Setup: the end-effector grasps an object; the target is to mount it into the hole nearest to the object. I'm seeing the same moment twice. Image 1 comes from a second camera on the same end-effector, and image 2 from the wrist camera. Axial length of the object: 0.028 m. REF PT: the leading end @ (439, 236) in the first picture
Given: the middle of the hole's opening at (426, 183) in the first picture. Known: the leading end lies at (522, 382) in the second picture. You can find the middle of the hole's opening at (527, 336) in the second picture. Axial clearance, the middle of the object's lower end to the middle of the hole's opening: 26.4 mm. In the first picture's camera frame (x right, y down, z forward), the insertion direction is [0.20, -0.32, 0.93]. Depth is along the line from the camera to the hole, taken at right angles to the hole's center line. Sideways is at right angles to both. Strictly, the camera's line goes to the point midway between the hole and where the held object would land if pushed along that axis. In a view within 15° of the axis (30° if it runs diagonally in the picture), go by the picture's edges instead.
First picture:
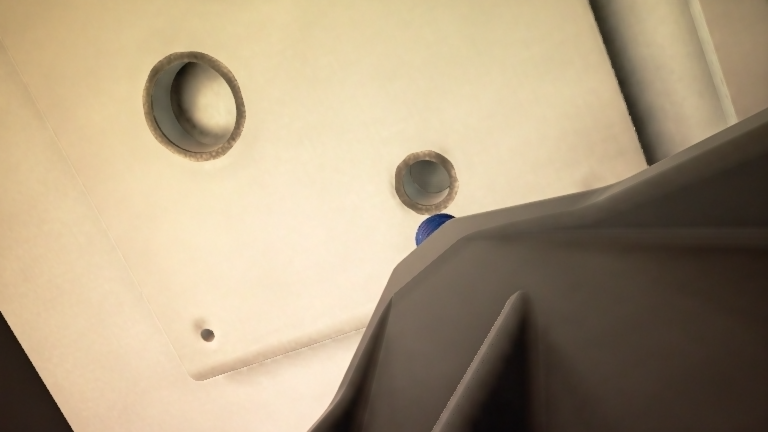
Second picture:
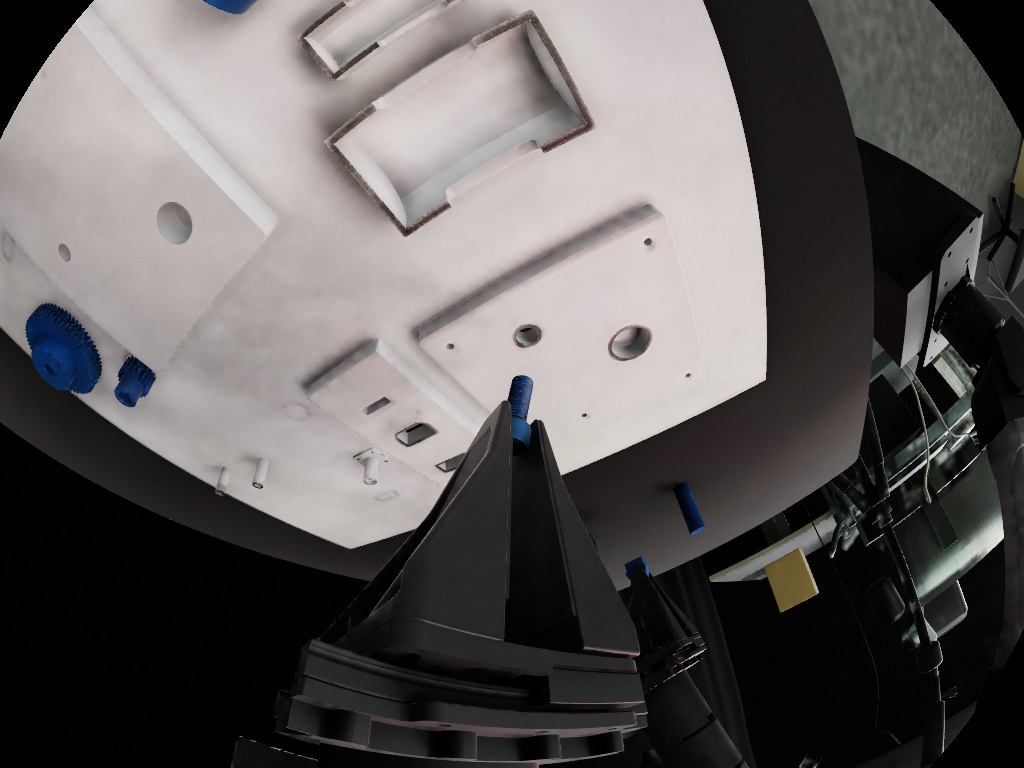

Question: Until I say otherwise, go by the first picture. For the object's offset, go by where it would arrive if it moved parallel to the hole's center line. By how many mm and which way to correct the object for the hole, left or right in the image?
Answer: 5.9 mm left
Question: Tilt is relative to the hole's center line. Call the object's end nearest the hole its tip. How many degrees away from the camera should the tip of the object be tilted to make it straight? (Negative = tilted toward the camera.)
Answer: -9°
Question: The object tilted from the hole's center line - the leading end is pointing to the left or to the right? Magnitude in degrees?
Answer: 17° left
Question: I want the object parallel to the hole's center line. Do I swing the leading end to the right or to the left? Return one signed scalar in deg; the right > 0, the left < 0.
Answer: 17
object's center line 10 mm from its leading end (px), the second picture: (518, 403)
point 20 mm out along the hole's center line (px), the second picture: (535, 369)
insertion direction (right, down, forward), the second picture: [-0.14, -0.72, 0.68]
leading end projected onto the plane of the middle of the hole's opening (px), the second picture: (512, 336)
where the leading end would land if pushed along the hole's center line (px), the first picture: (456, 189)
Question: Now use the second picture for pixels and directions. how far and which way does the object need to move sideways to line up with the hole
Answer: 5.8 mm right
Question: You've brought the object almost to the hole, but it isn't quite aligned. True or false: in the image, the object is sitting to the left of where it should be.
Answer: True
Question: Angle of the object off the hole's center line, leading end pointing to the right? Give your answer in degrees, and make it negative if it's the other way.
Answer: 19
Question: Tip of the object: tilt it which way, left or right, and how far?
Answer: 19° to the left
